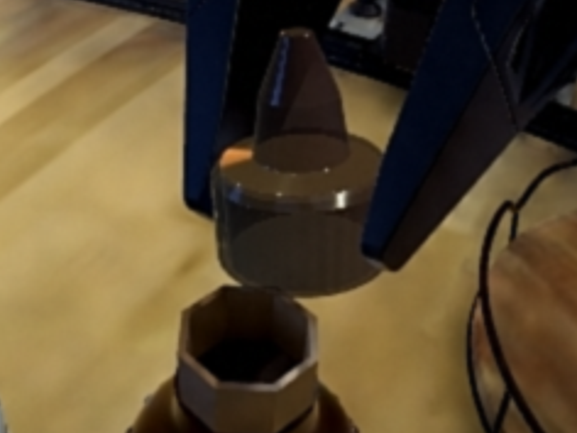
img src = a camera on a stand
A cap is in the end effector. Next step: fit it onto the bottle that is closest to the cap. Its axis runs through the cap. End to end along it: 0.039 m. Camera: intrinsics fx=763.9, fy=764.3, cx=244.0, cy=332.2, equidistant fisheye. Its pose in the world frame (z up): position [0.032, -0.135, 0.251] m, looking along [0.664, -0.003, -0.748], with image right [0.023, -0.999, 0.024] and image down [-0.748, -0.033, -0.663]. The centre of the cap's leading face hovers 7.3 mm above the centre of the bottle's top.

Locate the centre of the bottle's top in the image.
(248, 334)
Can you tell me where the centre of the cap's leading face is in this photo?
(304, 249)
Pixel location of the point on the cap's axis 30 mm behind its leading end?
(298, 85)
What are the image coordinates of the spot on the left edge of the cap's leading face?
(217, 250)
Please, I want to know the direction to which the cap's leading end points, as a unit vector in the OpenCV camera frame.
[0.07, 0.79, 0.61]
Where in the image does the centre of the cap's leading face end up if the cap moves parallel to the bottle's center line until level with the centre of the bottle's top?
(301, 279)
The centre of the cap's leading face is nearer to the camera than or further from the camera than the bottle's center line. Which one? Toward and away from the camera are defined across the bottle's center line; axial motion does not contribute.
further
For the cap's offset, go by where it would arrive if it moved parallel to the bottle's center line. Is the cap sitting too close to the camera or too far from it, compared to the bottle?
Too far
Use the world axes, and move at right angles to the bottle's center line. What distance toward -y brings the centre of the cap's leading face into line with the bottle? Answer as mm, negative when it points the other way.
-9.3
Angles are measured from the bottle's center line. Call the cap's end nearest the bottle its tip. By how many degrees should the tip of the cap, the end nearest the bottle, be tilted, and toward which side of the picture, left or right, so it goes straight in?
6° to the left
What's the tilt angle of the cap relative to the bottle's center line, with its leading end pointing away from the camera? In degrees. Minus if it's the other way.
-11
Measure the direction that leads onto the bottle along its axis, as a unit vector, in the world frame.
[0.00, 0.00, -1.00]
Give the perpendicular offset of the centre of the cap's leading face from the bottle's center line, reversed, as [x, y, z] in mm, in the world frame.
[-13.7, 9.3, 0.0]
